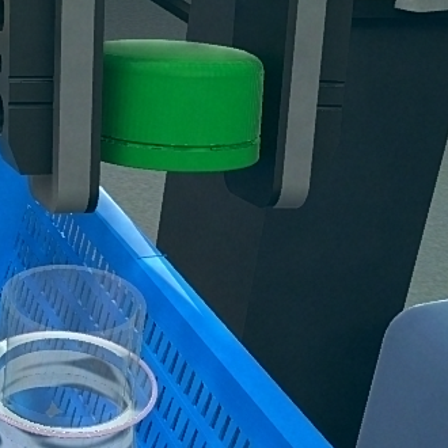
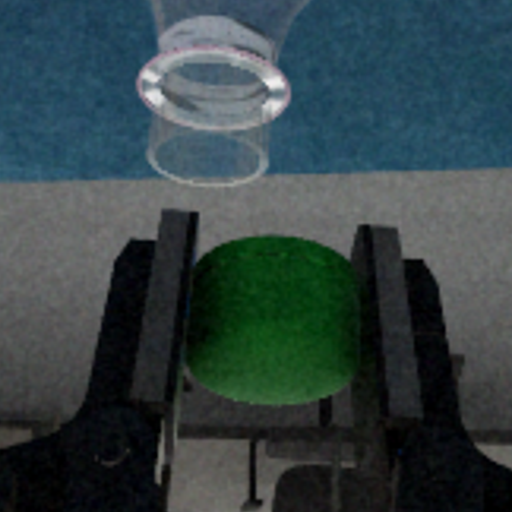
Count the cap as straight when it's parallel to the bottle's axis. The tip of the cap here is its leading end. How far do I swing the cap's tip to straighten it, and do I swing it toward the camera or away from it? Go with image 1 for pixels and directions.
10°, away from the camera
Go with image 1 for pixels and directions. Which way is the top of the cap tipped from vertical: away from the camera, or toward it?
away
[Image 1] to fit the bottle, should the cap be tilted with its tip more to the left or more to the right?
left
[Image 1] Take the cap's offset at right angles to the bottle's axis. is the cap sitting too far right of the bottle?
yes
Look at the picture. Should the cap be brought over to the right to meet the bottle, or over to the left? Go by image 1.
left
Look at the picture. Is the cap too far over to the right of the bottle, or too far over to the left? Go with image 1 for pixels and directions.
right
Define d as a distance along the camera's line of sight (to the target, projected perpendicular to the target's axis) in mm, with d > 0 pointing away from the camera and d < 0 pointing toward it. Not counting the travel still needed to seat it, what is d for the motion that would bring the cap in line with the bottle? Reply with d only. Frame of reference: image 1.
-8.0
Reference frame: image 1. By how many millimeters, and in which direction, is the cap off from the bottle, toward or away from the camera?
8.0 mm away from the camera
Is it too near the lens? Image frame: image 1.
No
